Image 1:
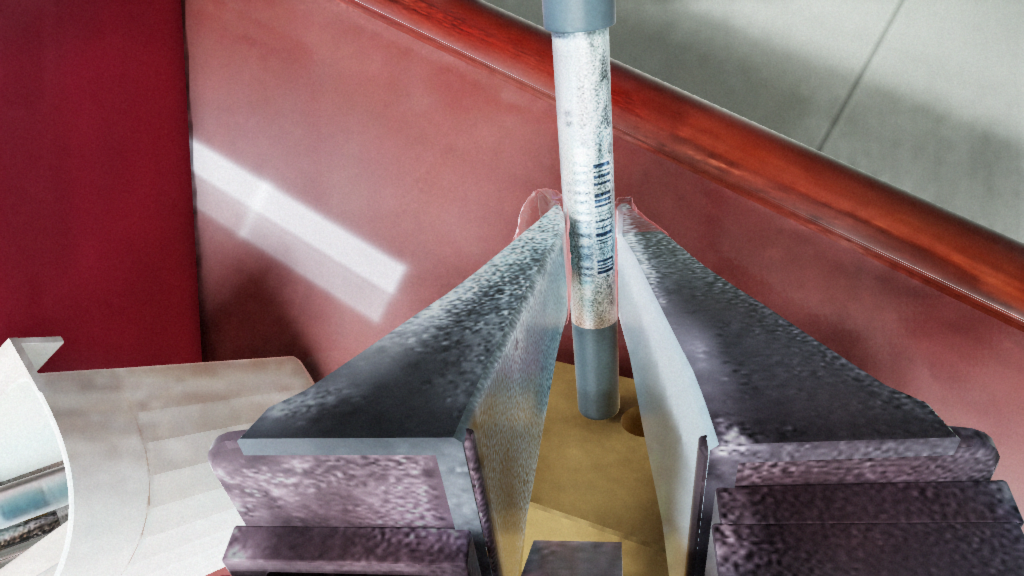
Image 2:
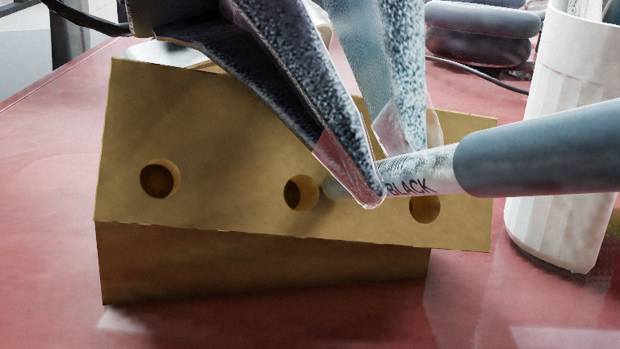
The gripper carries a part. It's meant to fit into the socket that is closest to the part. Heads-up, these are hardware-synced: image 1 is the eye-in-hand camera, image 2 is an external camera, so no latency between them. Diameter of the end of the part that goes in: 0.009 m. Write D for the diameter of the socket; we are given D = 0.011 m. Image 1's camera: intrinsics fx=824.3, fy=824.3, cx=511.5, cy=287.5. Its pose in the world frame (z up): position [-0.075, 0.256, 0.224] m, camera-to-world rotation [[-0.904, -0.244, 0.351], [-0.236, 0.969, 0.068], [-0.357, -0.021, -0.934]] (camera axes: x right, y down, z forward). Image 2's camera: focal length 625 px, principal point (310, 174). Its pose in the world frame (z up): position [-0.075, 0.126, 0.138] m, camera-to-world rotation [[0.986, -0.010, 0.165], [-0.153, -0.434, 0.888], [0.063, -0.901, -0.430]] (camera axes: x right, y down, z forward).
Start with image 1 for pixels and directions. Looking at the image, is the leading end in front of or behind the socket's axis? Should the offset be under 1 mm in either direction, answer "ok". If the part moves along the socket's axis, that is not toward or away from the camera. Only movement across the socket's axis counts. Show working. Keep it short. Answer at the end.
Image 1: leading end at (598, 409), socket at (647, 420)
Image 2: leading end at (335, 185), socket at (301, 193)
Let g be the gap along the axis, d the offset away from image 1's camera, and s the offset to the right in image 1
s ≈ -9.9 mm
In image 1 it looks 2.4 mm out along the axis: 0.8 g + 0.6 d + 0.02 s = 2.4
In image 2 it looks -0.9 mm across the axis (down is positive): 0.97 d + 0.24 s = -0.9
Solving: g = 2.1 mm, d = 1.5 mm
So: Behind
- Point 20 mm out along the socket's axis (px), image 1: (644, 338)
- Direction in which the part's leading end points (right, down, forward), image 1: [0.09, 0.88, 0.47]
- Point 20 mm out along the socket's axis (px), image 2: (324, 190)
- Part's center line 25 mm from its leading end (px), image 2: (367, 181)
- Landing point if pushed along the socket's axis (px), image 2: (332, 186)
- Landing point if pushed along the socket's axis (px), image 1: (599, 417)

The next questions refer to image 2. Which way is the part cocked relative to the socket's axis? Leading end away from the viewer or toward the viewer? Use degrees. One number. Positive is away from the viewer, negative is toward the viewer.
1
